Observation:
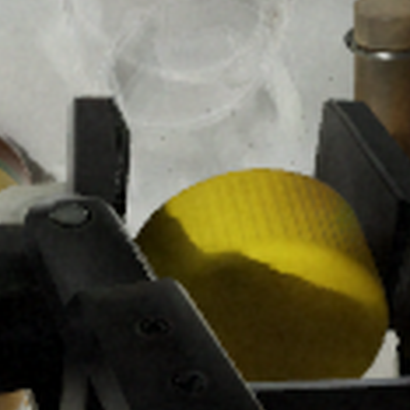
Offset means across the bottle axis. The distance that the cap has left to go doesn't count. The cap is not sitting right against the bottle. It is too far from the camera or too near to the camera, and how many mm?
Too far from the camera, by 9.6 mm.
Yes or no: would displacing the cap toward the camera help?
Yes
